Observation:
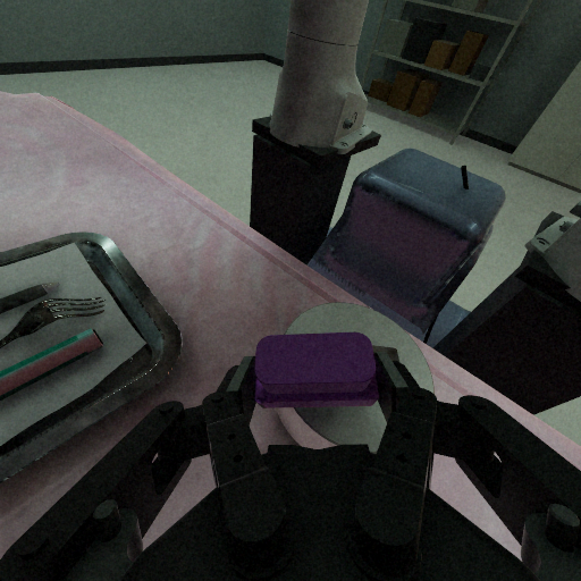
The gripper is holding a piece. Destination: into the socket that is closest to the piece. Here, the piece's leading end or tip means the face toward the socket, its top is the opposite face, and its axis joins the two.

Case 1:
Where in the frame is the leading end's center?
(315, 378)
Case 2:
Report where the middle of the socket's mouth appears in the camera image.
(356, 363)
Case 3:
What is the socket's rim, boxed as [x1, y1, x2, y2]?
[310, 337, 406, 391]
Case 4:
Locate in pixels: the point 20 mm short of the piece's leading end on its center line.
(314, 368)
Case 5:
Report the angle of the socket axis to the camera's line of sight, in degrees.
33.8
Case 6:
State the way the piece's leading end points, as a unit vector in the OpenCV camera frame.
[0.09, 0.53, 0.84]
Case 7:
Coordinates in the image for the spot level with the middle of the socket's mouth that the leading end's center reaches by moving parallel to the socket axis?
(309, 389)
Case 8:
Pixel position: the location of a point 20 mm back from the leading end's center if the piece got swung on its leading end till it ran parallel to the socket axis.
(322, 363)
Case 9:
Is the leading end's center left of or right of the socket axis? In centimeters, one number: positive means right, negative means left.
-3.41
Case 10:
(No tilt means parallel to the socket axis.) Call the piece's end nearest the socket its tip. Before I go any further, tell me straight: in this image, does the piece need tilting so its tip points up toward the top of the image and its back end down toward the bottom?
No
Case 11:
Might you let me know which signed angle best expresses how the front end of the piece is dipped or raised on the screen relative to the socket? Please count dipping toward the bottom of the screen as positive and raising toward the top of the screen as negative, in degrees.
-8.8°
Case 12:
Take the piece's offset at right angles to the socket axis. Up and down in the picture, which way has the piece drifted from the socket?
Down
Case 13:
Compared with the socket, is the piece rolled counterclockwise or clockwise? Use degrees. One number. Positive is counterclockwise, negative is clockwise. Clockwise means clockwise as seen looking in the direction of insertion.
3.1
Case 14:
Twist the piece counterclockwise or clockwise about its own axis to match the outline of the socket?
clockwise
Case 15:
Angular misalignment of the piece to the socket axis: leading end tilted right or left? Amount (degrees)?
13.4° right
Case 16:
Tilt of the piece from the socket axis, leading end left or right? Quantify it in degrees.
13.4° right
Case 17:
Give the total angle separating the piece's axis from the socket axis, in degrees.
16.1
